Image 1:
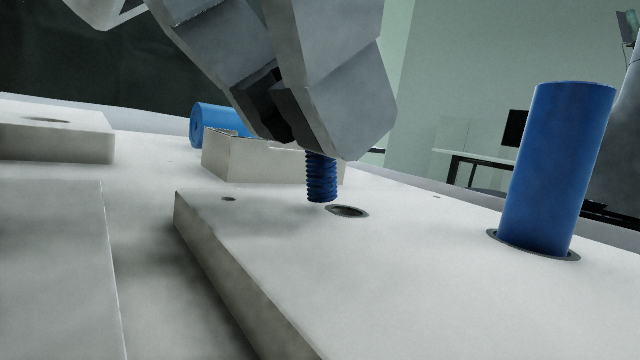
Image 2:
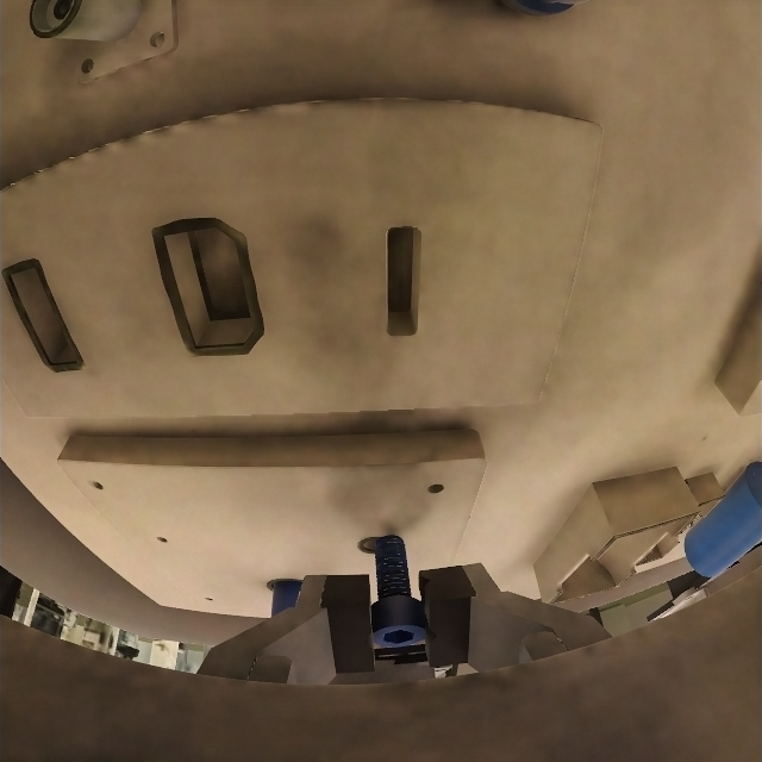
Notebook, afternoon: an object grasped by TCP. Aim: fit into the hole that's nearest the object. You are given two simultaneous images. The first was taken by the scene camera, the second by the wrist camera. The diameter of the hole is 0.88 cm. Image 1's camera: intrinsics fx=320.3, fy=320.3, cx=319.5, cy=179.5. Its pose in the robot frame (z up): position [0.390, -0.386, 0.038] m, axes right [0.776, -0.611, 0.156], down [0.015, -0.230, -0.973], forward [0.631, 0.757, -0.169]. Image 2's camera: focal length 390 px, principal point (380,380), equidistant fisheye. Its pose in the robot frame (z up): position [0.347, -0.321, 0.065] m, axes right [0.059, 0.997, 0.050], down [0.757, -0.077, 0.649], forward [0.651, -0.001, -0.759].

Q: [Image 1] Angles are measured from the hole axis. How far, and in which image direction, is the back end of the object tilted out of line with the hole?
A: 10° to the left

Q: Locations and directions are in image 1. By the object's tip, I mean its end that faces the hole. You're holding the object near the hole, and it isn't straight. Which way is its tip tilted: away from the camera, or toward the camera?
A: away

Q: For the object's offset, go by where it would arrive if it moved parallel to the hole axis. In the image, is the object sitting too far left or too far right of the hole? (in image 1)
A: Left

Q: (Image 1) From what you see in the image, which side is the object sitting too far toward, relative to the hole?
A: The left

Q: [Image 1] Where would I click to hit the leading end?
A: (322,197)

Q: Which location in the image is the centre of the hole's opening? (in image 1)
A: (346,210)

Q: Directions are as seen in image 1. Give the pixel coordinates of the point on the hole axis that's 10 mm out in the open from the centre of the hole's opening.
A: (353,175)

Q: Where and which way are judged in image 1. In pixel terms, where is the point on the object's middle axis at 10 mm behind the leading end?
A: (320,161)

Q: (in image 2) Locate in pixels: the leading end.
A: (389,544)

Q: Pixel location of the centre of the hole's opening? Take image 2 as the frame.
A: (378,545)

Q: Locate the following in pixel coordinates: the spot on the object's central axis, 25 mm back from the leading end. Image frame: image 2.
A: (398,626)

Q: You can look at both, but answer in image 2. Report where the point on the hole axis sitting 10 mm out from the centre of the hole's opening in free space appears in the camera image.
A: (380,577)

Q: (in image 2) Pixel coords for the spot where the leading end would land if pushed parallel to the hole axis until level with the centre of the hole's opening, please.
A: (389,534)

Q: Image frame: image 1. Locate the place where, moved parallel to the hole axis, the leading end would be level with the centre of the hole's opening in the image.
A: (320,208)

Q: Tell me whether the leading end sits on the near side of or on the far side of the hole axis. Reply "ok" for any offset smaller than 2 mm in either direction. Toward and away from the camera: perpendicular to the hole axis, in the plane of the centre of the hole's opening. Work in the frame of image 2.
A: Near side

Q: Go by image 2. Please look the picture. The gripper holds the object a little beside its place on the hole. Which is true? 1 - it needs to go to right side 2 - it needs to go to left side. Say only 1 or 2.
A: 2

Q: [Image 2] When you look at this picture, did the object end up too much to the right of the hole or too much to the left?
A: right
